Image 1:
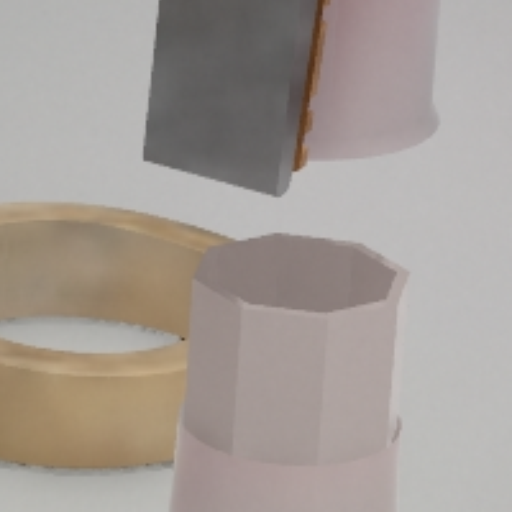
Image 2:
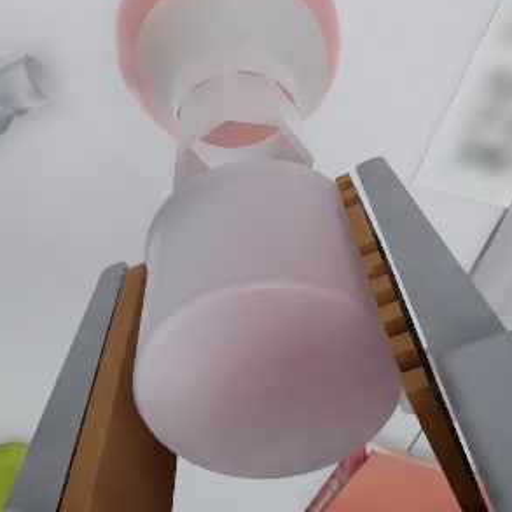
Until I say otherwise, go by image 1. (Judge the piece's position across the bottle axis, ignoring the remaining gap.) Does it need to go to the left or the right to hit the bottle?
right

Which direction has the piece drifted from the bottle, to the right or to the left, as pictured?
It has drifted to the left.

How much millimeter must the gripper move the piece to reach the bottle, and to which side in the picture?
2.0 mm to the right
